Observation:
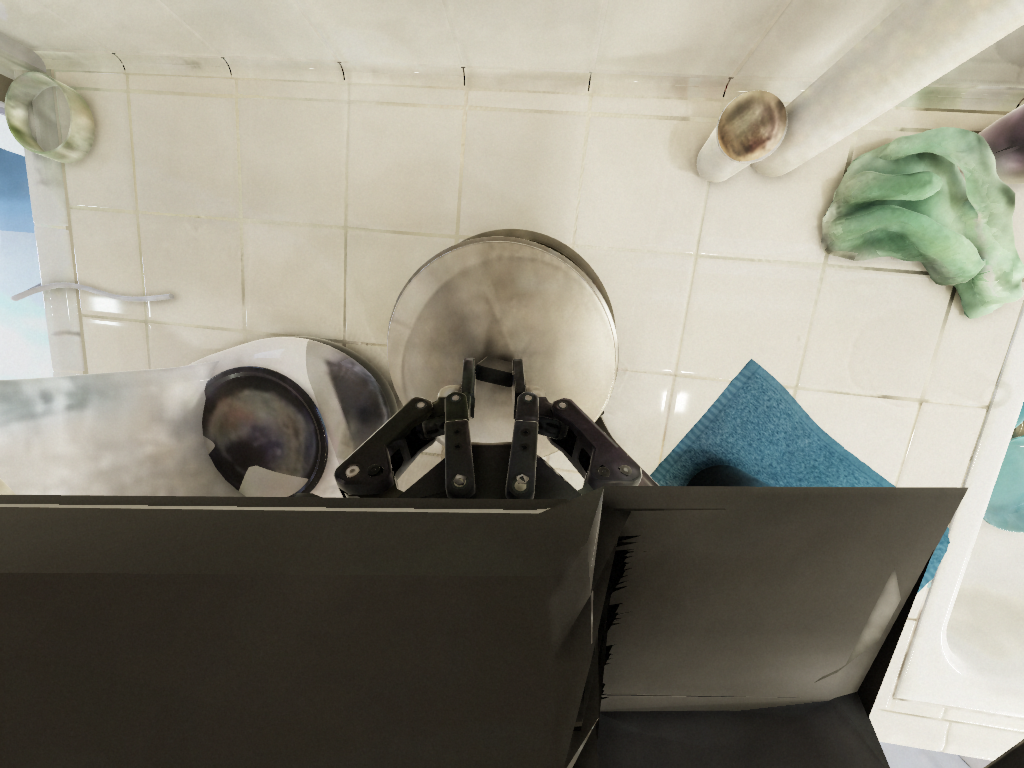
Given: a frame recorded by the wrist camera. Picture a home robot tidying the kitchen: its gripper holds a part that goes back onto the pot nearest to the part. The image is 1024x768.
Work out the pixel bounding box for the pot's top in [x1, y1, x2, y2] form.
[404, 229, 616, 445]
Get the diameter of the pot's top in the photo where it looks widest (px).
216 px
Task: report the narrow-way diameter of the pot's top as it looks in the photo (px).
211 px
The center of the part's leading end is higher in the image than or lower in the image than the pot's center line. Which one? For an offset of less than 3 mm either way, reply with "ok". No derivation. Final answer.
Lower
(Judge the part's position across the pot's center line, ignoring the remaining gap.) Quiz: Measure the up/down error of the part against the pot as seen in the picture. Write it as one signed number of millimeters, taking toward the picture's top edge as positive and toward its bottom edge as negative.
-14.5 mm
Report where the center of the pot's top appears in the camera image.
[507, 342]
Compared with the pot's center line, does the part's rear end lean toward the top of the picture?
No
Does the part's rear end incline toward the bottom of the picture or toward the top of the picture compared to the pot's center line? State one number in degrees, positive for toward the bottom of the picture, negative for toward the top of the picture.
10
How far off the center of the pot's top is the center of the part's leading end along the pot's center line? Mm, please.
Can't tell exactly from nearly end-on: roughly 0 to 22 mm. A look from the side would help.
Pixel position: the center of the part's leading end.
[500, 362]
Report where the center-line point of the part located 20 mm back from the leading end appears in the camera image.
[497, 369]
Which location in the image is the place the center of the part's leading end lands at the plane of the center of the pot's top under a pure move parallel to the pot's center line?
[503, 360]
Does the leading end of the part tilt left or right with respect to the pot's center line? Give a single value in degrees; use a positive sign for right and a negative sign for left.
0
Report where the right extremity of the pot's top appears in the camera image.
[617, 342]
